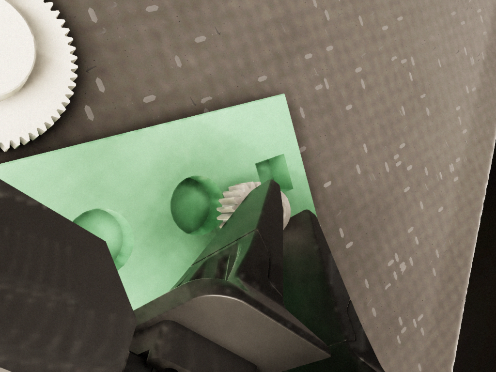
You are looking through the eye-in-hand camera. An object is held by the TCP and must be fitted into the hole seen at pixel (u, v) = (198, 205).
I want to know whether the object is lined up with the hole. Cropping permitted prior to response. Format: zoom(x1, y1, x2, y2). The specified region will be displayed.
zoom(140, 140, 310, 310)
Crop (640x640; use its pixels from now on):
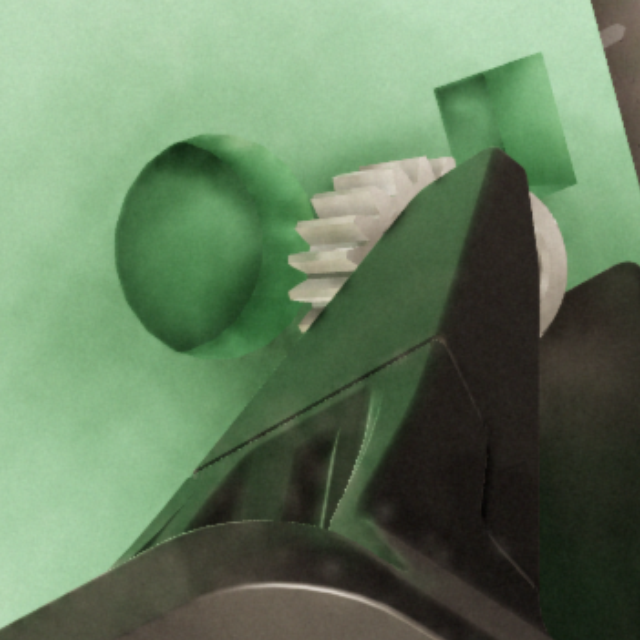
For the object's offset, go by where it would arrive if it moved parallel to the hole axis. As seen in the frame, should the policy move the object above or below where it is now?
Above
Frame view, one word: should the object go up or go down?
up
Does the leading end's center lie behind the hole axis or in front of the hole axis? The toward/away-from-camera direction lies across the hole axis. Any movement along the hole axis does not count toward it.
Behind
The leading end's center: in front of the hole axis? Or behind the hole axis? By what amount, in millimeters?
Behind, 14 mm
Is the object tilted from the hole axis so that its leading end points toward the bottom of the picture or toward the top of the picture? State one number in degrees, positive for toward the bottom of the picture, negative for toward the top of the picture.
3
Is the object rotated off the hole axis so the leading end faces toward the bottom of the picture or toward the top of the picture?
Down
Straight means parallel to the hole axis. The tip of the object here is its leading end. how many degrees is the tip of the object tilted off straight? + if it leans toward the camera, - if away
+3°
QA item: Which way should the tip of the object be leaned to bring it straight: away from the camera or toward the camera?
The tip should be leaned 3° away from the camera.
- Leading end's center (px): (380, 274)
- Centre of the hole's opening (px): (219, 246)
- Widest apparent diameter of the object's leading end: 219 px
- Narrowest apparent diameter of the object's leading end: 177 px
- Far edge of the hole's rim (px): (317, 247)
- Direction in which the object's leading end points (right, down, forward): [-0.59, 0.09, 0.80]
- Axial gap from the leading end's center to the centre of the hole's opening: 9 mm
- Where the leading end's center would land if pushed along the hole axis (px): (335, 273)
